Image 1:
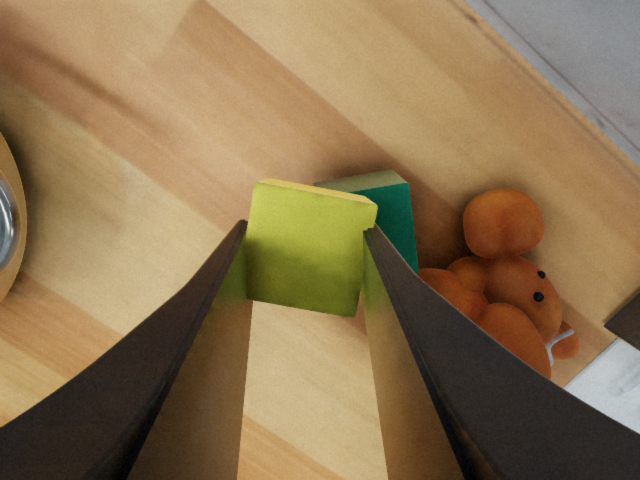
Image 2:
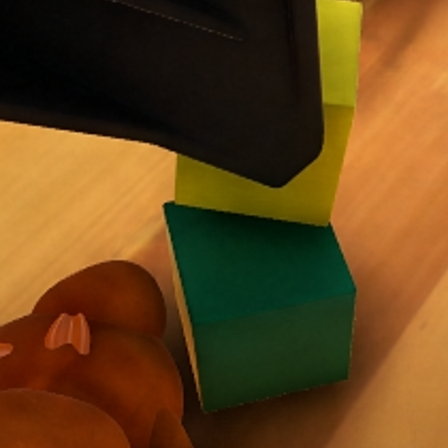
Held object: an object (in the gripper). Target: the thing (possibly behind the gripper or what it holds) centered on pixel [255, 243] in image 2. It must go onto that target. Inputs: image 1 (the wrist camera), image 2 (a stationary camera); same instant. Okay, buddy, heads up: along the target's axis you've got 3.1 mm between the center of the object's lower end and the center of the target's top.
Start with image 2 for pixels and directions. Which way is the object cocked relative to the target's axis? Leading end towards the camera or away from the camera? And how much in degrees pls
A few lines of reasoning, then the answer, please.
If it were straight, the object would be seen about 45° from end-on
It's seen about 46° from end-on
Its rear end leans 46 - 45 = 1° away from the camera, so its leading end points towards the camera
Final answer: towards, 1 degree
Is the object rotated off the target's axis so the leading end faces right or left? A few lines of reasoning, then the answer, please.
Leading end at (259, 160)
10 mm back along its center line: (265, 122)
If it were straight, that would be at (258, 122)
The difference has a component of 6.6 px right
At about 5.46 px/mm, that's 6.6 / 5.46 = 1.2 mm
Its rear end leans asin(1.2 / 10) = 7° that way, so its leading end points left
Final answer: left
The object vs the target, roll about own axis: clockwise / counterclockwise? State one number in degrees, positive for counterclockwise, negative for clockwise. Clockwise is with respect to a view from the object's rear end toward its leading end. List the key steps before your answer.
Across its leading end, its midline runs from (186, 149) to (333, 171)
Matched to the target, that would run from (186, 168) to (330, 153)
So it's rolled about 20° clockwise
Final answer: -20
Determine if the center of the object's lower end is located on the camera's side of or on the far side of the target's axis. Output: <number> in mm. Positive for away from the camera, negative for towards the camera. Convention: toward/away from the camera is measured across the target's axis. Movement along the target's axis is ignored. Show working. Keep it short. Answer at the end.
Image 2: leading end at (259, 160), target at (255, 243)
Image 1: leading end at (308, 233), target at (366, 237)
Let g be the gap along the axis, d the offset away from image 2's camera, and s the offset to the right in image 2
s ≈ 1.3 mm
In image 2 it looks 15.8 mm out along the axis: 0.64 g + 0.77 d = 15.8
In image 1 it looks -15.8 mm across the axis (right is positive): -0.91 d + 0.41 s = -15.8
Solving: g = 3.1 mm, d = 17.9 mm
Final answer: 17.9
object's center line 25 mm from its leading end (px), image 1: (306, 249)
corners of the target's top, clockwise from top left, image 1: (311, 198), (409, 182), (419, 274), (327, 289)
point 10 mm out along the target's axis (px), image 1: (370, 247)
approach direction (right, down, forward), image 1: [-0.01, -0.28, 0.96]
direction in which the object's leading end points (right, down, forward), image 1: [0.00, -0.16, 0.99]
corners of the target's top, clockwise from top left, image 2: (160, 201), (312, 171), (359, 290), (190, 327)
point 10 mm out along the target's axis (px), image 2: (254, 207)
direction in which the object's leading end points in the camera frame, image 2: [-0.11, 0.68, 0.72]
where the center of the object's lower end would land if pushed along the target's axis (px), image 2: (260, 172)
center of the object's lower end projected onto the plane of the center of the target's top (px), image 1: (308, 231)
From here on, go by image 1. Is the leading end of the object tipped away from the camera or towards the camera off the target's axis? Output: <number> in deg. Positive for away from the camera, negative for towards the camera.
7
